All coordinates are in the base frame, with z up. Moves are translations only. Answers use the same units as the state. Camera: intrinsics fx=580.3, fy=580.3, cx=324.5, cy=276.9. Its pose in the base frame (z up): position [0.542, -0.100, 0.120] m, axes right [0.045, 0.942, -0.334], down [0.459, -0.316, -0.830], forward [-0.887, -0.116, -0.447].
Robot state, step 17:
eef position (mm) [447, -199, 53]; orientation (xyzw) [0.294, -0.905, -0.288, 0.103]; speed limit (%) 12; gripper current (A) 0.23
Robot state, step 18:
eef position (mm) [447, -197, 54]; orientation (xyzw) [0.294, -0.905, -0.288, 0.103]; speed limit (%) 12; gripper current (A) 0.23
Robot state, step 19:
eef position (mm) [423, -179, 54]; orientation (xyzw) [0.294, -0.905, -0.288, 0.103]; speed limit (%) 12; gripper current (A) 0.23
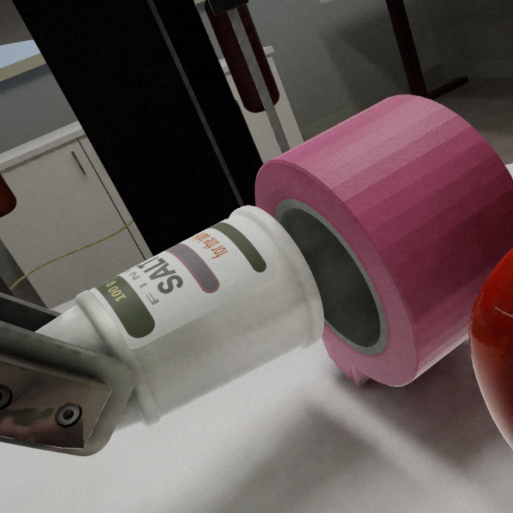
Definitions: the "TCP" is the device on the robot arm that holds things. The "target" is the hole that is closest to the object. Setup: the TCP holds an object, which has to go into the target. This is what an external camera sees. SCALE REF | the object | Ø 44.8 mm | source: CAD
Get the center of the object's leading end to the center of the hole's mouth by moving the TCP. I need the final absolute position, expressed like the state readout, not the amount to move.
[428, -166, 50]
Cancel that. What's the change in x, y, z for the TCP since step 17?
[-24, 20, 1]
